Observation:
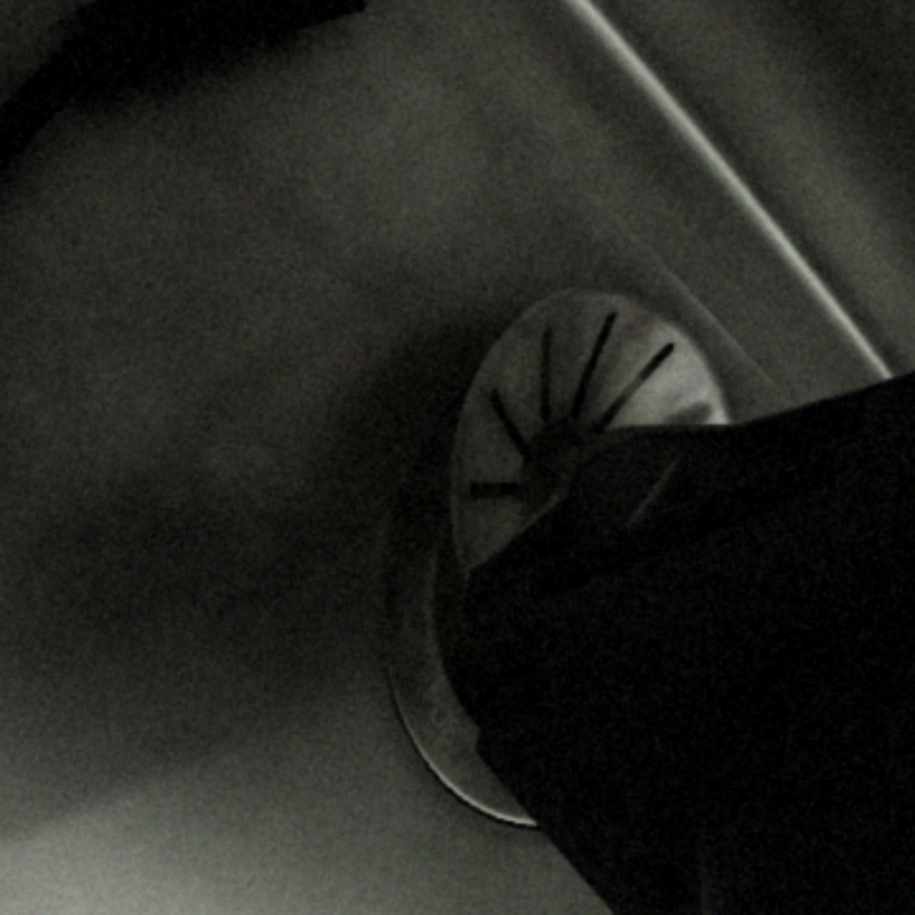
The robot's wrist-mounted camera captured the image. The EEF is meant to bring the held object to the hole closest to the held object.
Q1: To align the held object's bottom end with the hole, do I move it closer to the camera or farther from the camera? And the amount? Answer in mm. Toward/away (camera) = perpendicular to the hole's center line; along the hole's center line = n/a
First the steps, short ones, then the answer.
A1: Leading end at [566, 485], hole at [595, 589]
Gap along the axis ≈ 9.0 mm
Pushed straight in, it lands at [539, 483]
Its miss has a component of 67.9 px closer to the camera
Scale that way ≈ 3.24 px/mm
Offset = 67.9 / 3.24 = 21.0 mm
=> Farther, 21.0 mm
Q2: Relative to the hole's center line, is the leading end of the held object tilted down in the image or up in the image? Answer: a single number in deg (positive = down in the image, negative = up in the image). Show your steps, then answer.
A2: Leading end at [566, 485]
10 mm back along its center line: [599, 487]
If it were straight, that would be at [599, 487]
The difference has a component of 0.3 px up in the image
At about 4.83 px/mm, that's 0.3 / 4.83 = 0.1 mm
Its tail end leans asin(0.1 / 10) = 1° that way, so its leading end points down in the image
=> +1
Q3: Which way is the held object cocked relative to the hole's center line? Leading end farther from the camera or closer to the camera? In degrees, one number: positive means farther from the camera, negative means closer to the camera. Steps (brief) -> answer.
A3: If it were straight, the held object would be seen about 42° from end-on
It's seen about 43° from end-on
Its tail end leans 43 - 42 = 1° farther from the camera, so its leading end points closer to the camera
=> -1
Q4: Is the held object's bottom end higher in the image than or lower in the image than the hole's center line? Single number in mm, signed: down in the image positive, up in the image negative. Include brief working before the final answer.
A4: Leading end at [566, 485], hole at [595, 589]
Gap along the axis ≈ 9.0 mm
Pushed straight in, it lands at [539, 483]
Its miss has a component of 98.2 px up in the image
Scale that way ≈ 4.4 px/mm
Offset = 98.2 / 4.4 = 22.3 mm
=> -22.3
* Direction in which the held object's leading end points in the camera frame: [-0.65, -0.08, 0.76]
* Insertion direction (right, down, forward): [-0.64, -0.08, 0.77]
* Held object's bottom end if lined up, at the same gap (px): [622, 593]
